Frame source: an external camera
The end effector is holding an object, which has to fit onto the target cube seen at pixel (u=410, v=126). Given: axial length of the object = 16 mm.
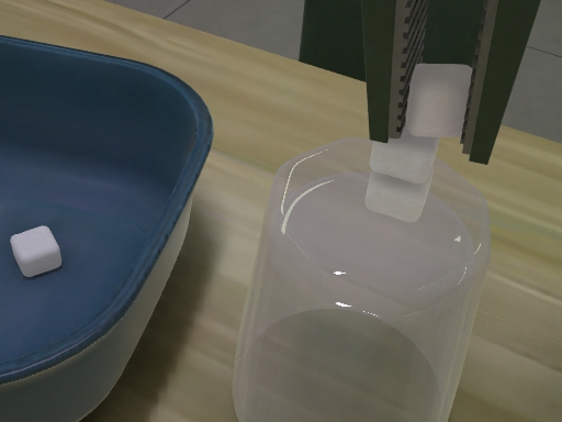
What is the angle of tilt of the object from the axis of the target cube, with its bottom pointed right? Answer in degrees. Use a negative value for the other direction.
4.4

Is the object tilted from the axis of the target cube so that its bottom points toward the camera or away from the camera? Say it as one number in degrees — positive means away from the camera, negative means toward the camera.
-4.6

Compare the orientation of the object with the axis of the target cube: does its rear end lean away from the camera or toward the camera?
away

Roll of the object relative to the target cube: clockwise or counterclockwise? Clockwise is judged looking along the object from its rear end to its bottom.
counterclockwise

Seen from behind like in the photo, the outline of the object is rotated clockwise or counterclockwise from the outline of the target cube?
counterclockwise

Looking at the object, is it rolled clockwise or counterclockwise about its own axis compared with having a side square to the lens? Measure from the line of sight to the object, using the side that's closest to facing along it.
counterclockwise

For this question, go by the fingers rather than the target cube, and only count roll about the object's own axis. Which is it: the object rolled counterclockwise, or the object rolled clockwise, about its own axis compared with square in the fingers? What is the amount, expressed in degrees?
19.2 deg counterclockwise

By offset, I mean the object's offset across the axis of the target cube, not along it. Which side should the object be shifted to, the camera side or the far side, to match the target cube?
The far side, 0.7 mm.

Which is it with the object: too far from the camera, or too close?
Too close to the camera, 0.7 mm.

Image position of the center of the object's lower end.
(435, 128)

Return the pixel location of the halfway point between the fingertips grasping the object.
(438, 112)

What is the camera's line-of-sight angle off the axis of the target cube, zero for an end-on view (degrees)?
54.6

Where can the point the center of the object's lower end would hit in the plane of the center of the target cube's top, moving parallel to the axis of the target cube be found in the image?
(433, 133)

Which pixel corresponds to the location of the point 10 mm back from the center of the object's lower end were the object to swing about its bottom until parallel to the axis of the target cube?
(443, 96)

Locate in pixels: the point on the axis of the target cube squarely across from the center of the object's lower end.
(411, 121)
